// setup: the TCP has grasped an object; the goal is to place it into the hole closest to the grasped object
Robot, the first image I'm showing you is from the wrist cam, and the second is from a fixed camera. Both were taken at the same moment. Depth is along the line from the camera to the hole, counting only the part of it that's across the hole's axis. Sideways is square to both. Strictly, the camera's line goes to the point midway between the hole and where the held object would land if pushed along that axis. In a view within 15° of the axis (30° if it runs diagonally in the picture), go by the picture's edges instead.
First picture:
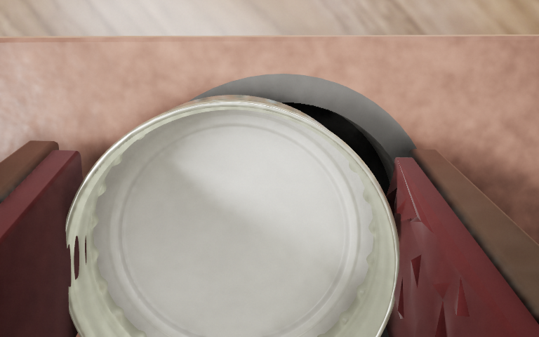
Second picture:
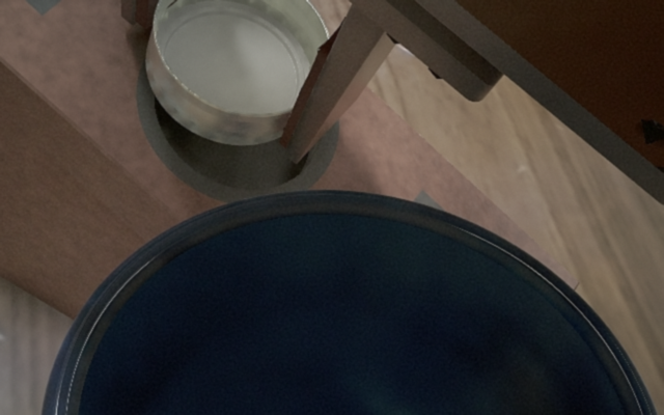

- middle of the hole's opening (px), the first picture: x=279, y=240
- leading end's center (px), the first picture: x=234, y=234
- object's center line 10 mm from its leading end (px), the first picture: x=232, y=259
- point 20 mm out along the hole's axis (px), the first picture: x=308, y=300
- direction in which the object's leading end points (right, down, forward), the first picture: [-0.03, -0.20, 0.98]
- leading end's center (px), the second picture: x=230, y=72
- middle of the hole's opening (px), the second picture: x=241, y=106
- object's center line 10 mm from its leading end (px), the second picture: x=241, y=46
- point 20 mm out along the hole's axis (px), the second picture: x=271, y=65
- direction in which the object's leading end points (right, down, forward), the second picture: [-0.31, 0.44, 0.84]
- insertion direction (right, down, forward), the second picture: [-0.38, 0.34, 0.86]
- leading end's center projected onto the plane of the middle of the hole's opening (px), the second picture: x=226, y=79
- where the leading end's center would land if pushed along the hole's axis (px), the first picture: x=232, y=226
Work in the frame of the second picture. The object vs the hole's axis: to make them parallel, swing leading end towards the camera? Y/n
no
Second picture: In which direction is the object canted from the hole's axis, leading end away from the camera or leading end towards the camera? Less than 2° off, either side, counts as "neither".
towards
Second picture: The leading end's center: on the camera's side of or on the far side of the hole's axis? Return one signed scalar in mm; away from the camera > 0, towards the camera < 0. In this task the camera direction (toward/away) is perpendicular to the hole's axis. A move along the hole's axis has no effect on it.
3.6
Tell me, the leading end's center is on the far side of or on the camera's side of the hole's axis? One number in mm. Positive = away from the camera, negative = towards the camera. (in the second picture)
3.6
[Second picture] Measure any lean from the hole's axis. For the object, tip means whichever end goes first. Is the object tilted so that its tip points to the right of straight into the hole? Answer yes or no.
yes
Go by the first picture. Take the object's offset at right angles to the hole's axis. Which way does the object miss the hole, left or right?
left
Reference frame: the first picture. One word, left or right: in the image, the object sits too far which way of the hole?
left
